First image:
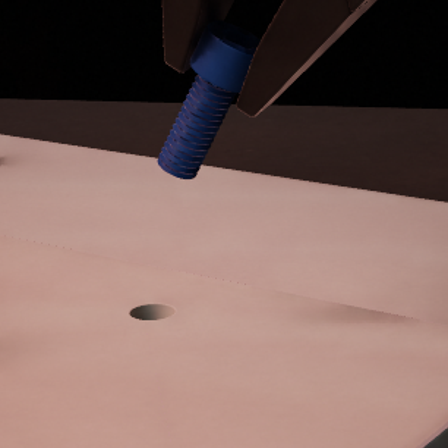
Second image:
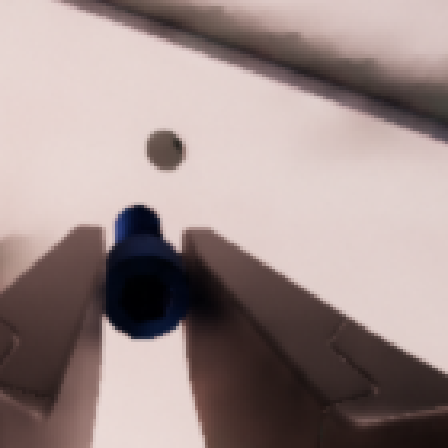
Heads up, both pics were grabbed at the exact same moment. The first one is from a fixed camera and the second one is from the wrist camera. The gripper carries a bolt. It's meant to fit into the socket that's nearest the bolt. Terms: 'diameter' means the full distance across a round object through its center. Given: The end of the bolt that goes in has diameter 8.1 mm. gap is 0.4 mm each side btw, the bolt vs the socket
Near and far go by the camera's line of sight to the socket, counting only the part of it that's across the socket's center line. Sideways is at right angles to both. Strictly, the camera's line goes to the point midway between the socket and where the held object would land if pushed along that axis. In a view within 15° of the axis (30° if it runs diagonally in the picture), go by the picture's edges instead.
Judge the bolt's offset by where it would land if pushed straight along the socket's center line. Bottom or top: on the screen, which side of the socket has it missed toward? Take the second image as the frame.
bottom
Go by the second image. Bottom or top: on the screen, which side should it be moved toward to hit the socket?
top
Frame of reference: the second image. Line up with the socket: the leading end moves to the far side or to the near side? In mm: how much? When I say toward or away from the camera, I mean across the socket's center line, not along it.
4.0 mm to the far side
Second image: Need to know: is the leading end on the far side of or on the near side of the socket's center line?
Near side
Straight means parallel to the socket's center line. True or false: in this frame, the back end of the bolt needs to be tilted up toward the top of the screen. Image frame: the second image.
True
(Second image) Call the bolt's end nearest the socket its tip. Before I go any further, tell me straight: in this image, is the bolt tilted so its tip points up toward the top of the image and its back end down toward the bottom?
Yes
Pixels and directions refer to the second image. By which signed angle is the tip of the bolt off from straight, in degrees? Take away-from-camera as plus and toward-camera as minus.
+23°
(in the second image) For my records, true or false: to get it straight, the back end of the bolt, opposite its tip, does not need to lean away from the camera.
False
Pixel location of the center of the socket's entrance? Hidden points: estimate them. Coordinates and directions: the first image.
[152, 311]
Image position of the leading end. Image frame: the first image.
[176, 167]
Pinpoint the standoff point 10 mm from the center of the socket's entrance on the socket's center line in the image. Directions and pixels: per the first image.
[149, 264]
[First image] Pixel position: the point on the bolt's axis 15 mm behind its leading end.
[208, 100]
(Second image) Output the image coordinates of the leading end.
[137, 225]
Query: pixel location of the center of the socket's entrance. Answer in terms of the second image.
[165, 150]
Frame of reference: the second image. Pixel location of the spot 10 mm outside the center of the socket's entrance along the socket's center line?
[145, 161]
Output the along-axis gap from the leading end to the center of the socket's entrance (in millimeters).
31.7
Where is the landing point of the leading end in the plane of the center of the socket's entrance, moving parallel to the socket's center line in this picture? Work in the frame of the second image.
[203, 179]
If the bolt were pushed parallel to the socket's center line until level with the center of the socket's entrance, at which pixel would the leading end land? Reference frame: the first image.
[184, 324]
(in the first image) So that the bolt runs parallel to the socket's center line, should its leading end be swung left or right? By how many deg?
26° right
